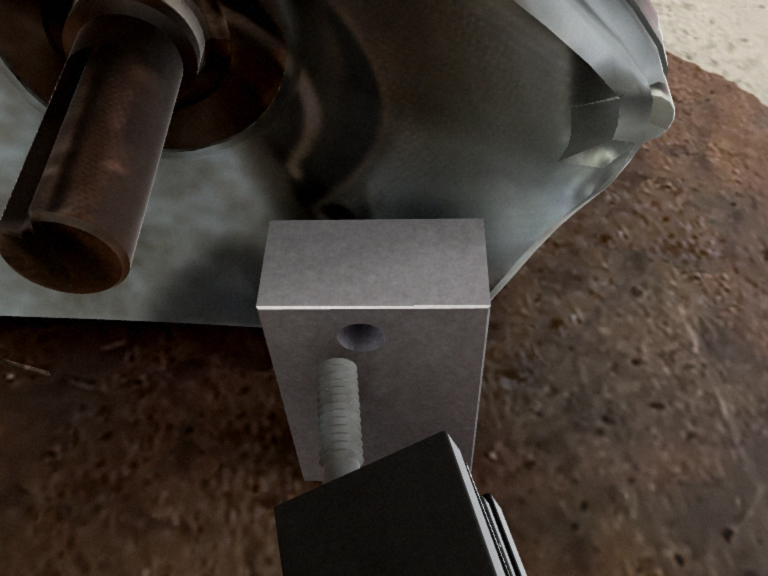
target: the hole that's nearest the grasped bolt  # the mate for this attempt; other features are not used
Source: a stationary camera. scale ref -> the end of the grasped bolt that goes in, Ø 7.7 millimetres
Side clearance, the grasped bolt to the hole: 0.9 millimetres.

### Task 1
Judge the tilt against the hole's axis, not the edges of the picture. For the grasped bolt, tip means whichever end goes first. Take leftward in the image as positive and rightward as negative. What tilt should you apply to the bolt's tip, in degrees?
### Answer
-6°
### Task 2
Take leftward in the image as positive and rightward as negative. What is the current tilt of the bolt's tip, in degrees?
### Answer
6°
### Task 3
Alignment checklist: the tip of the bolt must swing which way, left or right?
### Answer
right
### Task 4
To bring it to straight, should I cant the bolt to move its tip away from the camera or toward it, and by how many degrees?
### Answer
Tip toward the camera, 3°
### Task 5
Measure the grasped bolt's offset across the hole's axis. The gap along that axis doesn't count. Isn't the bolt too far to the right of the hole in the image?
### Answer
No
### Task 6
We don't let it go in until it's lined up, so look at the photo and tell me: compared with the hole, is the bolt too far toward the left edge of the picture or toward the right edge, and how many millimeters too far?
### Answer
Toward the left edge, 4 mm
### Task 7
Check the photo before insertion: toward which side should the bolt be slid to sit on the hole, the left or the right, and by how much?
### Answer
The right, 4 mm
